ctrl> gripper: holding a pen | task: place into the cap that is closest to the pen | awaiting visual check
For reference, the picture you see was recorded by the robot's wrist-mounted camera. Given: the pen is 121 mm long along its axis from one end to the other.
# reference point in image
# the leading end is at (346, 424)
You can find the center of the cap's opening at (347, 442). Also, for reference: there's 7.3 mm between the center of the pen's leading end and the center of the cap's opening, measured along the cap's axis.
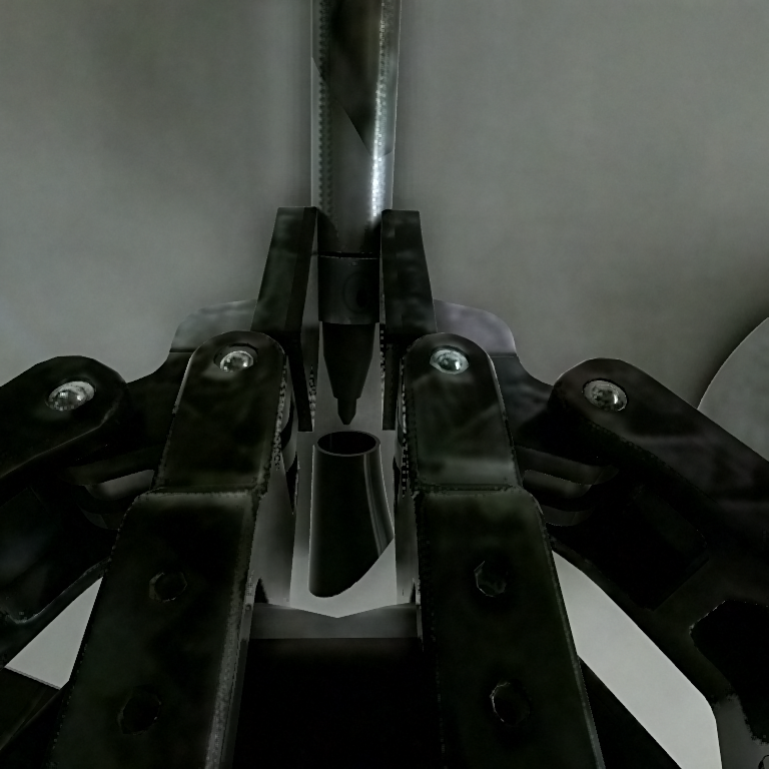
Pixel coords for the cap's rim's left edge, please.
(317, 442)

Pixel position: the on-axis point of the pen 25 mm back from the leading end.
(349, 310)

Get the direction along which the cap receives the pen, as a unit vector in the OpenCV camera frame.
[-0.03, 0.96, 0.29]

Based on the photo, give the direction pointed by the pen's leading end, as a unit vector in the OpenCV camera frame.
[-0.04, 0.95, 0.31]

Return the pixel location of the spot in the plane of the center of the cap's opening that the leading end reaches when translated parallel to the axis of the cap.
(346, 455)

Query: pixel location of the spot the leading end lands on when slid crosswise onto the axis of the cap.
(347, 413)

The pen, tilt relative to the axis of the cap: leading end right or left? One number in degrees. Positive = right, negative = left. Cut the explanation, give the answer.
-1

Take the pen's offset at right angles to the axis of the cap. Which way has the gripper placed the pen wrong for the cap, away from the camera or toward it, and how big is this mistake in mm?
Toward the camera, 7 mm.

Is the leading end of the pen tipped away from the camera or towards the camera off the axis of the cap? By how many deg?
1° away

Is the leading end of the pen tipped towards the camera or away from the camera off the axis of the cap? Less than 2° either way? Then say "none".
none
